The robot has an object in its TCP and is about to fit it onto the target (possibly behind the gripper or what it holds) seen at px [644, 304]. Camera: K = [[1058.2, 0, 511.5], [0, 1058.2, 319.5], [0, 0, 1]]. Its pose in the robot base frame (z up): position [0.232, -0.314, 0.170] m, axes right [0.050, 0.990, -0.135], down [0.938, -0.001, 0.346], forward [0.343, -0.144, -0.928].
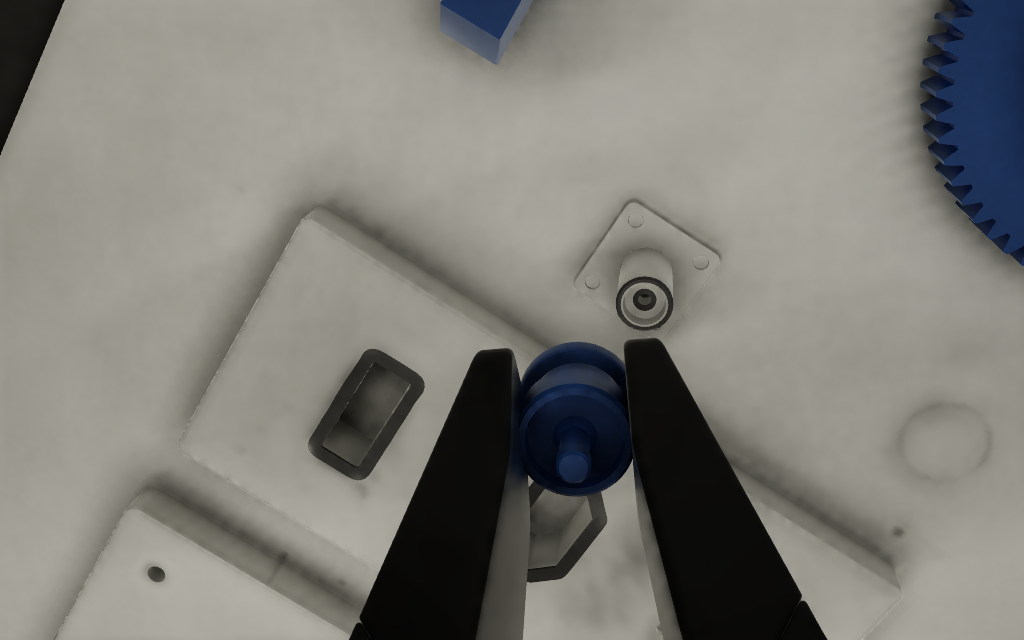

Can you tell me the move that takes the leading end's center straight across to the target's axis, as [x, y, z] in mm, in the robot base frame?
[-1.7, 7.6, 0.0]
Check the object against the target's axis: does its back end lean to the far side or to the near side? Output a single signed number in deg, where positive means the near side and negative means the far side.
5
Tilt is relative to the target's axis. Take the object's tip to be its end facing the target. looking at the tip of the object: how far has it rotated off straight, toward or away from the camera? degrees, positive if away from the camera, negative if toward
+5°
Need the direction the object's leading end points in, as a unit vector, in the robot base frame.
[0.09, -0.06, -0.99]
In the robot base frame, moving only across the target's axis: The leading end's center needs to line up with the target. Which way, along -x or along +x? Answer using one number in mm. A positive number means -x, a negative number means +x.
2
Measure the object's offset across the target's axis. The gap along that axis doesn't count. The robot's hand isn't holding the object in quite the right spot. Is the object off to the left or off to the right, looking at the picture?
It's off to the left.
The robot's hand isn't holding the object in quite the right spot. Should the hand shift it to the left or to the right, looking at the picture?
It should shift it to the right.
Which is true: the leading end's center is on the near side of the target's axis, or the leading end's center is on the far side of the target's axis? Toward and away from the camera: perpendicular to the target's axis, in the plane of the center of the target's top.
far side
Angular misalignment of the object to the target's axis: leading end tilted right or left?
left
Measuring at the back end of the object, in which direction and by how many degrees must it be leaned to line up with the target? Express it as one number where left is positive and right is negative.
+3°
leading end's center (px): (577, 396)
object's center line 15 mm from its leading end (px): (575, 442)
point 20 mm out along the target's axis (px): (641, 356)
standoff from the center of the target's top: 29 mm
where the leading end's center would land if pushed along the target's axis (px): (592, 316)
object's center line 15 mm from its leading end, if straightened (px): (566, 453)
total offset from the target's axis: 8 mm
